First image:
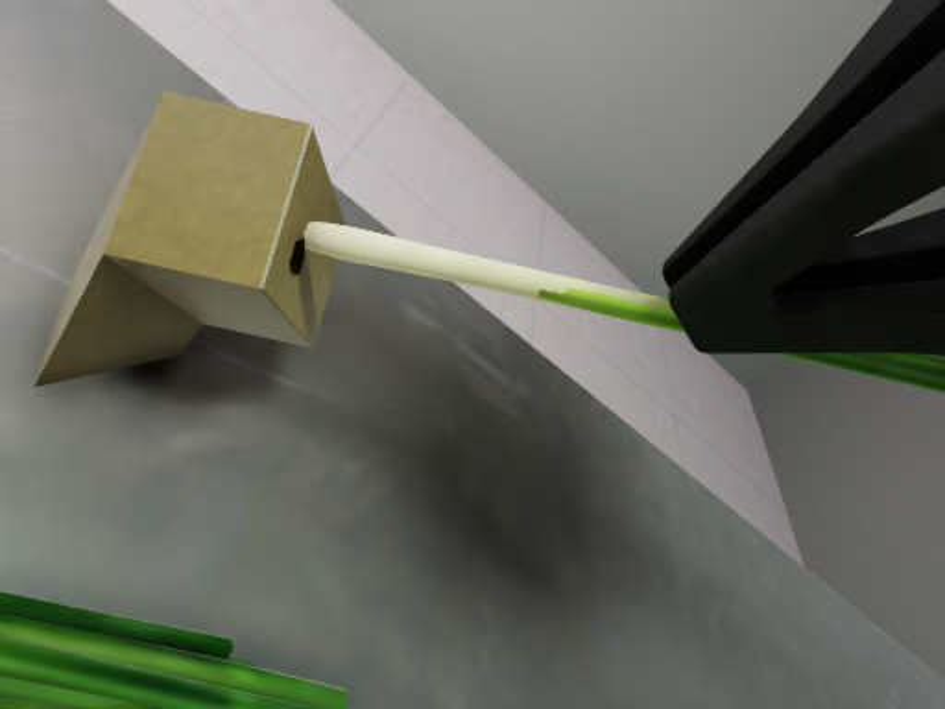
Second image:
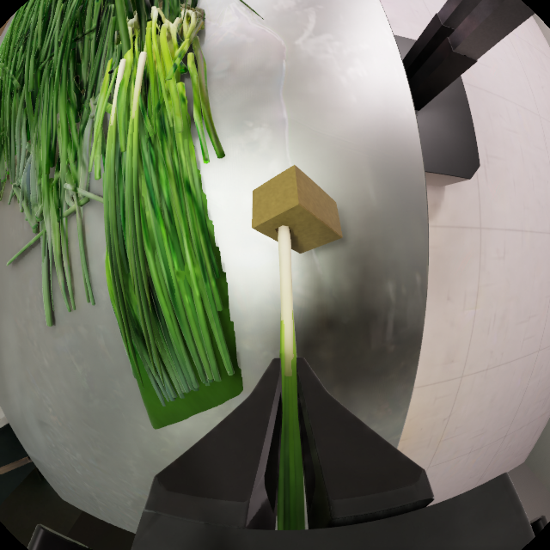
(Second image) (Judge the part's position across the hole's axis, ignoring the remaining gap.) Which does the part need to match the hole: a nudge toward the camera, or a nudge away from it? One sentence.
It needs a nudge away from the camera.
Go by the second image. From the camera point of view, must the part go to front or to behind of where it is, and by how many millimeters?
To behind, 5.5 mm
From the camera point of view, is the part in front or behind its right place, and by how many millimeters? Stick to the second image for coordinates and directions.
In front, 5.5 mm
